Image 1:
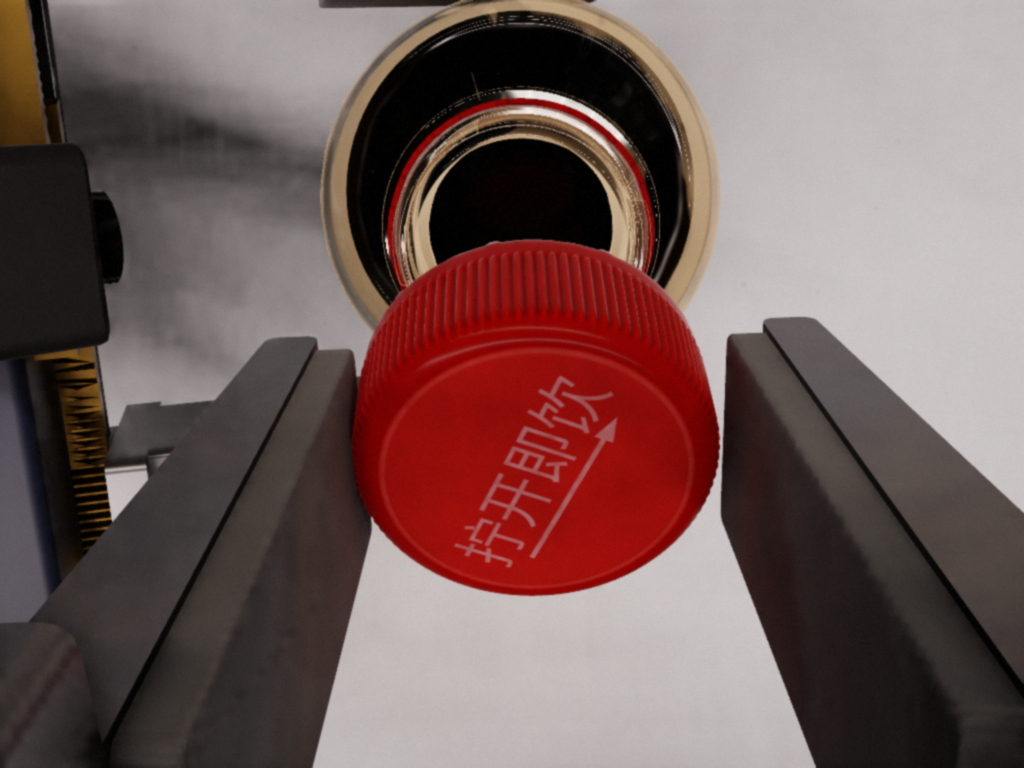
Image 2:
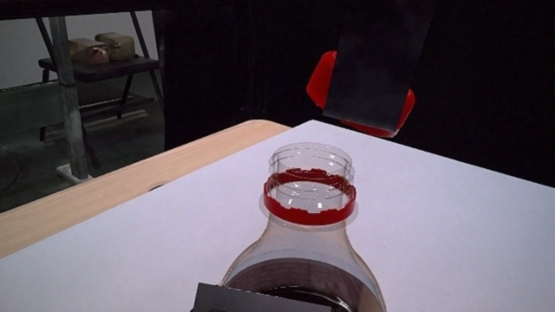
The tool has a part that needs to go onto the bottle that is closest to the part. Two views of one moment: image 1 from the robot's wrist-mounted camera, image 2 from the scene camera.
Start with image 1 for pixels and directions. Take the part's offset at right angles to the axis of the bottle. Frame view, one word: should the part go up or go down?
up

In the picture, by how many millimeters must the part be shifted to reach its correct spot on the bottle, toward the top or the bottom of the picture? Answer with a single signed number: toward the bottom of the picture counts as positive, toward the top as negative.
-10.3 mm

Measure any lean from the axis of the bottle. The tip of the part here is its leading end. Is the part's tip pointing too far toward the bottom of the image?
No

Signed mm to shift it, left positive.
1.0 mm

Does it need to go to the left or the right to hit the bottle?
left
